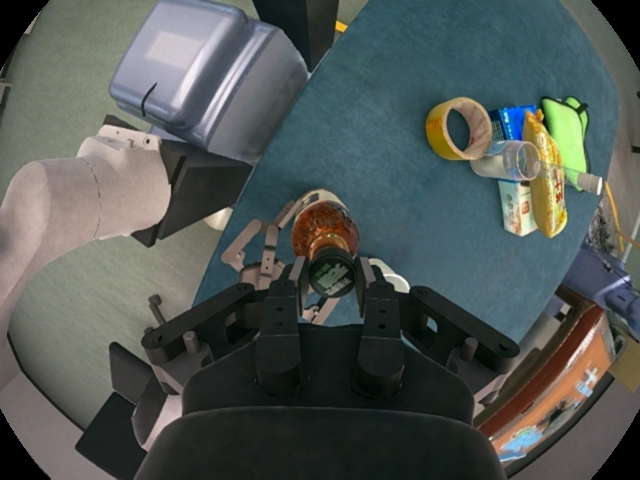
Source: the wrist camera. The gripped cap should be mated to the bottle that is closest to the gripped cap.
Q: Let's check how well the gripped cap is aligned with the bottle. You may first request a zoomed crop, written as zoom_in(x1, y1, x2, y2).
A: zoom_in(280, 200, 380, 300)
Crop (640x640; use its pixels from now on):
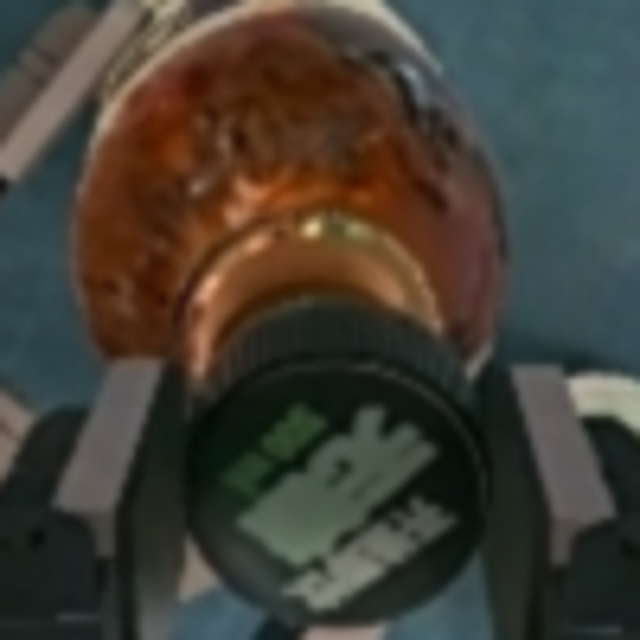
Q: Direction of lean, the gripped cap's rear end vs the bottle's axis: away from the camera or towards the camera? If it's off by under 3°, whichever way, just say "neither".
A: neither
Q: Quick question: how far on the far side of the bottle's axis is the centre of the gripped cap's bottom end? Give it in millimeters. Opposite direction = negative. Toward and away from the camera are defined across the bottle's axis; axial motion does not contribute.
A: 0.4
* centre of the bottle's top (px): [313, 383]
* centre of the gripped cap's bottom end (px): [335, 432]
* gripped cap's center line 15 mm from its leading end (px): [333, 494]
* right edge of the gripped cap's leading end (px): [480, 417]
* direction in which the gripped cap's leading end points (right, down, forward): [0.06, -0.29, 0.95]
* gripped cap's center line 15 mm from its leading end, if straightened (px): [343, 492]
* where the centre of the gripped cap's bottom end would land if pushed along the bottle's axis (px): [328, 384]
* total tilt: 4°
